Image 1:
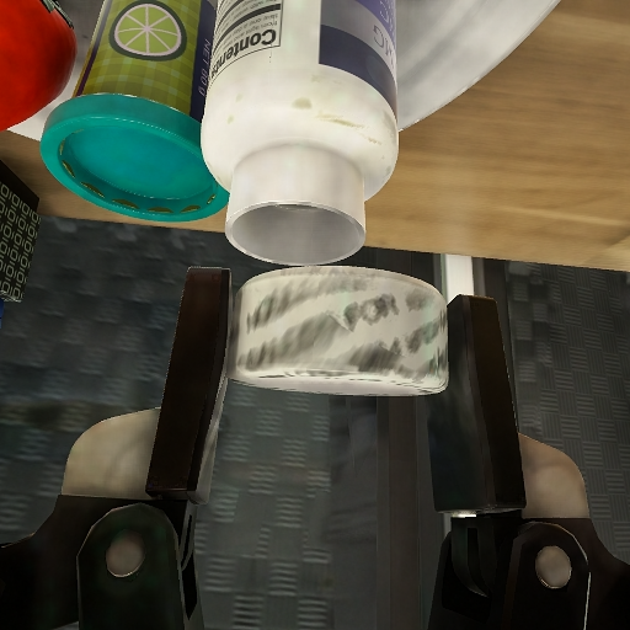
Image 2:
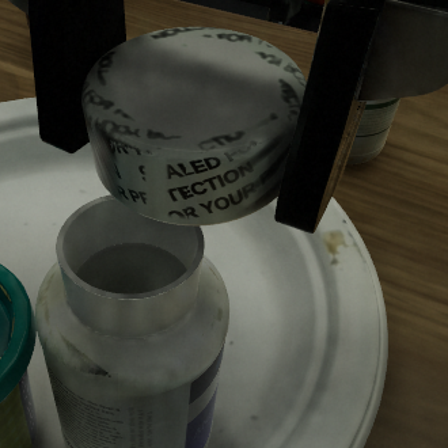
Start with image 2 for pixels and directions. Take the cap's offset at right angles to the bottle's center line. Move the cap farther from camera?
No
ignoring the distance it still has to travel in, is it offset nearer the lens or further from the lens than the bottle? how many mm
further from the lens, 6.5 mm
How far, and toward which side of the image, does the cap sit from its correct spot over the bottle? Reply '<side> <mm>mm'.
right 12.6mm
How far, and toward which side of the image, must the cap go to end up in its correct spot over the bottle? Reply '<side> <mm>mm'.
left 12.6mm
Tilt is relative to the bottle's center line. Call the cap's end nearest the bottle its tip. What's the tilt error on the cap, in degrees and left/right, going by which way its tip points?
2.7° right
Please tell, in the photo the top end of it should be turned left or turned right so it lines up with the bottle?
right
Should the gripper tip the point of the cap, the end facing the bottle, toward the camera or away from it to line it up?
Toward the camera
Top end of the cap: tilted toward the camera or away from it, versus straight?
Toward
